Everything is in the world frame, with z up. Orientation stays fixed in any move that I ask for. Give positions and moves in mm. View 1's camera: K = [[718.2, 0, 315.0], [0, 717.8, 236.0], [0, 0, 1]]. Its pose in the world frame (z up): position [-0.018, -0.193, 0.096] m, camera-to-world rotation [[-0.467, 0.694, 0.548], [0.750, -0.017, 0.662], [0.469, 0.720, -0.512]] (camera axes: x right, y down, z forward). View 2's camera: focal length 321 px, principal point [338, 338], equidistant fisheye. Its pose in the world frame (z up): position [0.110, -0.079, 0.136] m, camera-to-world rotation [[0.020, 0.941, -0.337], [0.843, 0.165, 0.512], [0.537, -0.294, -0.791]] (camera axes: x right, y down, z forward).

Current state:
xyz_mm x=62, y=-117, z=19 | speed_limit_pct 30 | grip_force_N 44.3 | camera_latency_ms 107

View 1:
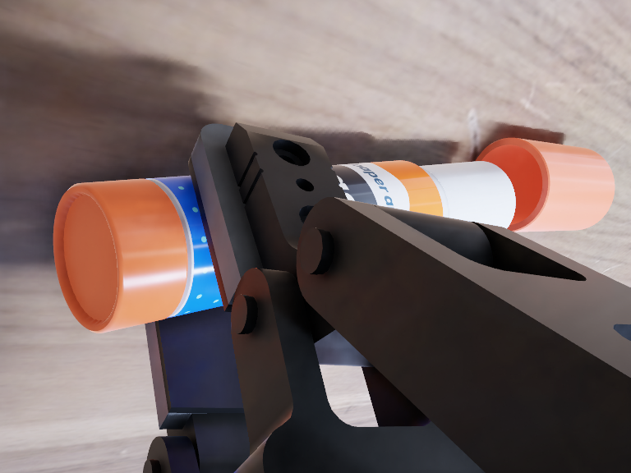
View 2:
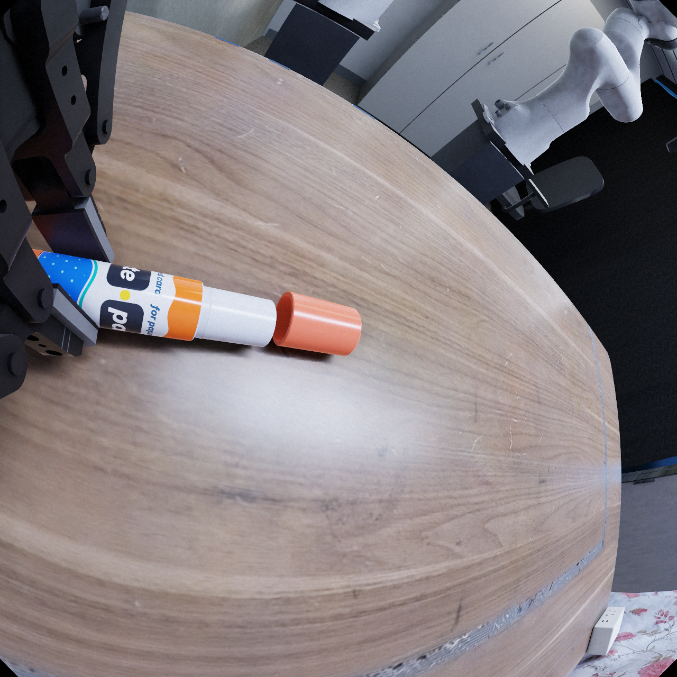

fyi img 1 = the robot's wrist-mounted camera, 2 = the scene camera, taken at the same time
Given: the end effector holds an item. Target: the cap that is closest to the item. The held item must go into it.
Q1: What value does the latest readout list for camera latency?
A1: 107 ms
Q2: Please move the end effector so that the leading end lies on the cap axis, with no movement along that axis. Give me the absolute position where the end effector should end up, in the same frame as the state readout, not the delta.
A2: x=57, y=-117, z=18
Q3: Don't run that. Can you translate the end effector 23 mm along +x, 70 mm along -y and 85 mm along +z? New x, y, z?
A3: x=85, y=-187, z=104
